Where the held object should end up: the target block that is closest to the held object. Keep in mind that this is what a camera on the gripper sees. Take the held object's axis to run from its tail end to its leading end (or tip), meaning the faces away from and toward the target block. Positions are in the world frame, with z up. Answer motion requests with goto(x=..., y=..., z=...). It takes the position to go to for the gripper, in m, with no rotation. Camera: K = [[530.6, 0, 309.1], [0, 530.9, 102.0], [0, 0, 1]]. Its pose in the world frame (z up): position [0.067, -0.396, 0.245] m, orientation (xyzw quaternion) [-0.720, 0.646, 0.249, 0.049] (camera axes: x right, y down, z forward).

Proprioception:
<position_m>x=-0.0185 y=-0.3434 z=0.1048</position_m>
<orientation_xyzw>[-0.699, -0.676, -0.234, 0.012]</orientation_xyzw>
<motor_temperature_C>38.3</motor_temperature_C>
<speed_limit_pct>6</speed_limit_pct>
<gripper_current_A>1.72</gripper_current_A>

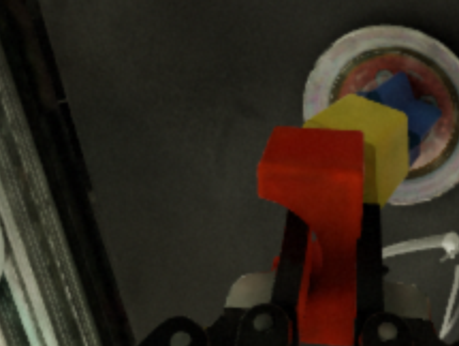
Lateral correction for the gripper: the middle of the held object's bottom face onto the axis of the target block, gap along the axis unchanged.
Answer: goto(x=-0.0098, y=-0.3434, z=0.1048)

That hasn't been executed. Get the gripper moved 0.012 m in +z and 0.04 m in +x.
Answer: goto(x=0.0215, y=-0.3434, z=0.1168)

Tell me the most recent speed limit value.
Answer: 6%
